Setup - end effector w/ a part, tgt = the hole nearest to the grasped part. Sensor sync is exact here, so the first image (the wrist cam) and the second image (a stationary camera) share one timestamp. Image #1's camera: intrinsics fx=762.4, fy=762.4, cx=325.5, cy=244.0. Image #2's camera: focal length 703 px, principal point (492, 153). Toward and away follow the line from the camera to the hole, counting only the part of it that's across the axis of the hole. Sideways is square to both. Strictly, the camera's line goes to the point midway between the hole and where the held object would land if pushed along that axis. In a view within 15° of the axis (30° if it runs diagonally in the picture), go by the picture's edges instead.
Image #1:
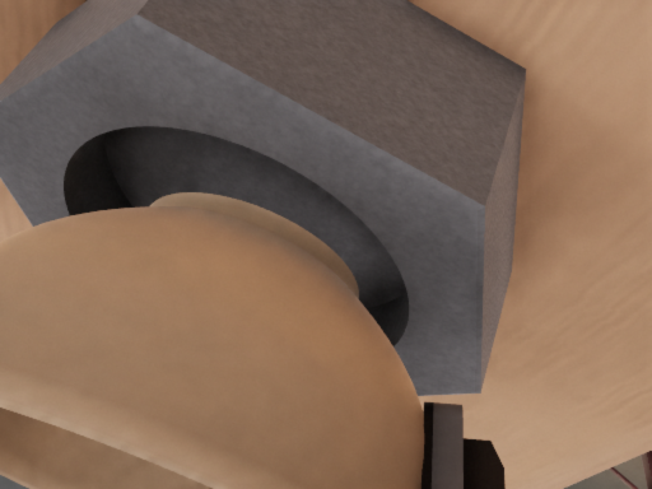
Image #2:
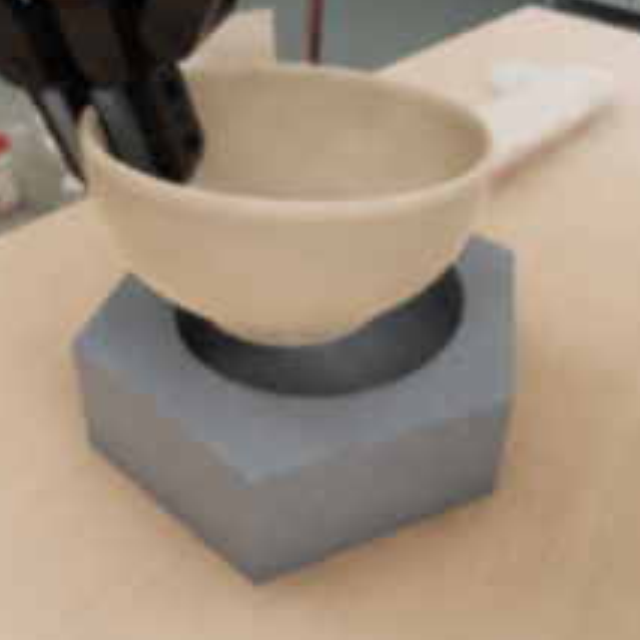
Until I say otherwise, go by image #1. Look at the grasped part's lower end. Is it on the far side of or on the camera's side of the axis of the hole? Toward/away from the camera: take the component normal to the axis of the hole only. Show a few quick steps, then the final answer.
Image #1: leading end at (250, 263), hole at (231, 266)
Image #2: leading end at (294, 292), hole at (325, 288)
Let g be the gap along the axis, d the offset away from image #1's camera, and s the offset to the right in image #1
s ≈ 3.4 mm
In image #1 it looks -2.3 mm out along the axis: 0.87 g + 0.5 d - 0.01 s = -2.3
In image #2 it looks -8.5 mm across the axis (right is positive): 0.65 d - 0.76 s = -8.5
Solving: g = 2.6 mm, d = -9.1 mm
So: camera's side

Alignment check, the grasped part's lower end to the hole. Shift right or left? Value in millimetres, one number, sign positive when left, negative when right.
3.4

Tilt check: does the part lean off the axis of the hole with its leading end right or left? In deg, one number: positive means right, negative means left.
-3

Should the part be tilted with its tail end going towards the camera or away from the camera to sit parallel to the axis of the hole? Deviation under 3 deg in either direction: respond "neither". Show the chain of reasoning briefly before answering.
If it were straight, the part would be seen about 59° from end-on
It's seen about 65° from end-on
Its tail end leans 65 - 59 = 6° away from the camera, so its leading end points towards the camera
So: towards
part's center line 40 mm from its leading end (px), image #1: (171, 440)
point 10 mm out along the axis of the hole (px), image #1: (212, 301)
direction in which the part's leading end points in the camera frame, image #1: [0.32, -0.82, 0.48]
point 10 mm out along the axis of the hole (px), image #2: (327, 261)
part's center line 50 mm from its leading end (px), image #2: (303, 127)
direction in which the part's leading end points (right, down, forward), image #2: [-0.15, 0.92, 0.36]
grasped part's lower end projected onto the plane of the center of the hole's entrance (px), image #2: (294, 299)
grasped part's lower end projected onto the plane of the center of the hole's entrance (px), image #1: (255, 254)

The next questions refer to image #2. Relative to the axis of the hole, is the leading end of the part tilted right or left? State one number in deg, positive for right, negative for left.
-2
